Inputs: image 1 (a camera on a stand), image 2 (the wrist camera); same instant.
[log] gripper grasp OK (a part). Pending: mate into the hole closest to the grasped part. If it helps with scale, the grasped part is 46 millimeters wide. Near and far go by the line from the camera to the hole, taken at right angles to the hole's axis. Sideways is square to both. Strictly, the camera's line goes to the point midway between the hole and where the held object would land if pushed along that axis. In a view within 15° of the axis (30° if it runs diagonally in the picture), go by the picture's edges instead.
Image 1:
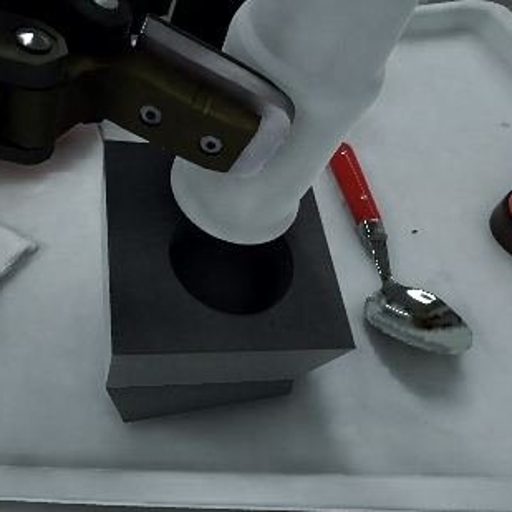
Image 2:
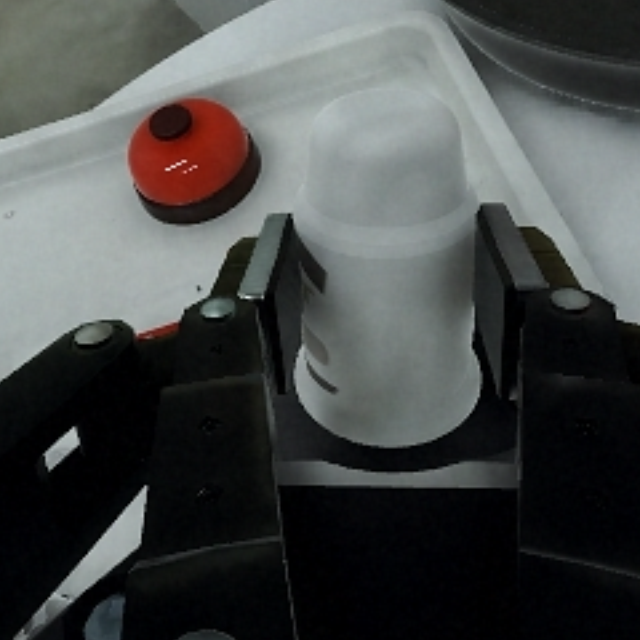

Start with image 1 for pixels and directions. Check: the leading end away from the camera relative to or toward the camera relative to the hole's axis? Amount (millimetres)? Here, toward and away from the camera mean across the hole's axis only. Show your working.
Image 1: leading end at [235, 187], hole at [232, 254]
Image 2: leading end at [386, 371], hole at [451, 384]
Let g be the gap along the axis, d the offset away from image 1's camera, and s the offset to the right in image 1
s ≈ -10.7 mm
In image 1 it looks 19.9 mm out along the axis: 0.6 g + 0.8 d + 0.05 s = 19.9
In image 2 it looks -16.1 mm across the axis (right is positive): -1.0 d - 0.01 s = -16.1
Solving: g = 12.4 mm, d = 16.2 mm
So: away, 16.2 mm
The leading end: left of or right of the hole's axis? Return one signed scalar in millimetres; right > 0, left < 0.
-10.7
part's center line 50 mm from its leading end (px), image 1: [312, 44]
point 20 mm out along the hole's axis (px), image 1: [253, 221]
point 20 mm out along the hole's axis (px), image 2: [456, 328]
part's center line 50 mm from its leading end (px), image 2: [384, 197]
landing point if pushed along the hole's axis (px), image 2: [385, 405]
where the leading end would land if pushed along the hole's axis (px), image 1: [224, 209]
